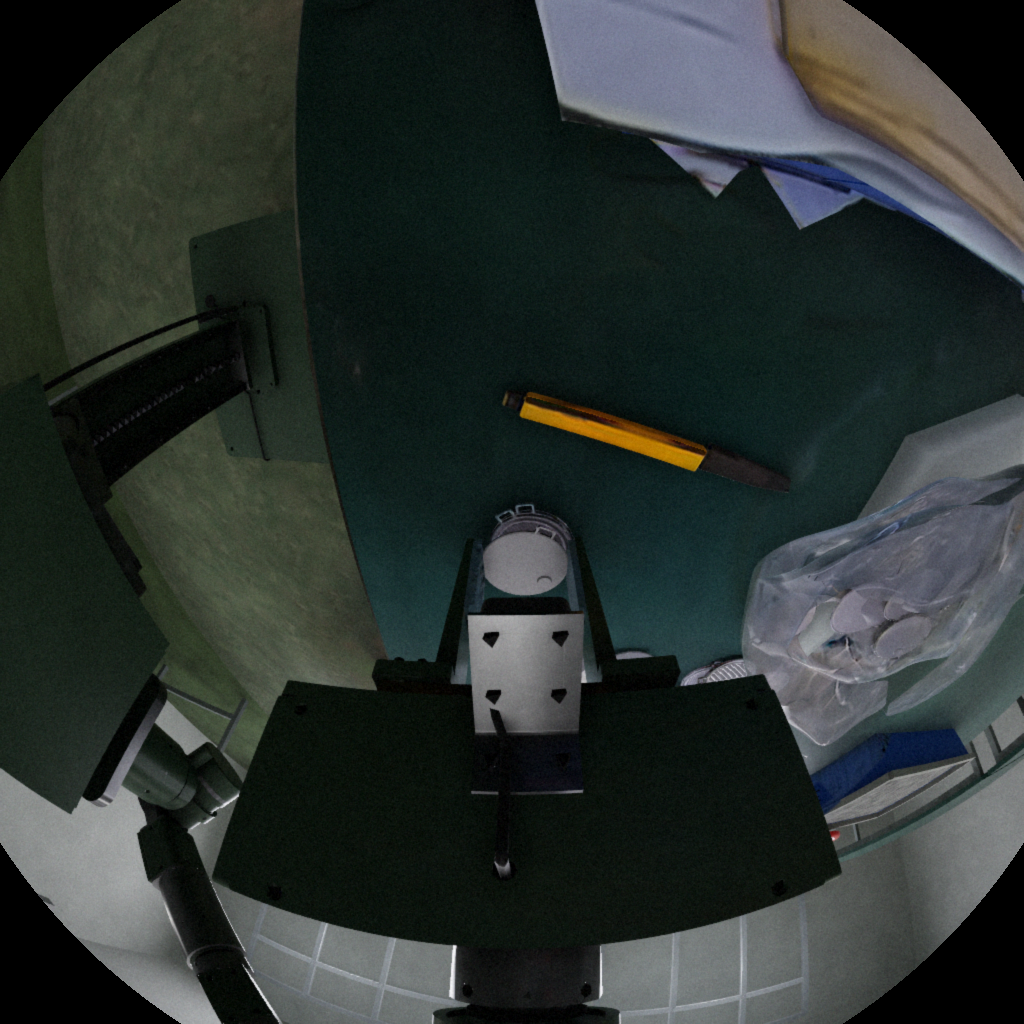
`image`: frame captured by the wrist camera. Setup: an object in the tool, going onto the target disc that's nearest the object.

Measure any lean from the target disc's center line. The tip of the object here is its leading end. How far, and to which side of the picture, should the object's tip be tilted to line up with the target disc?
5.0° to the right
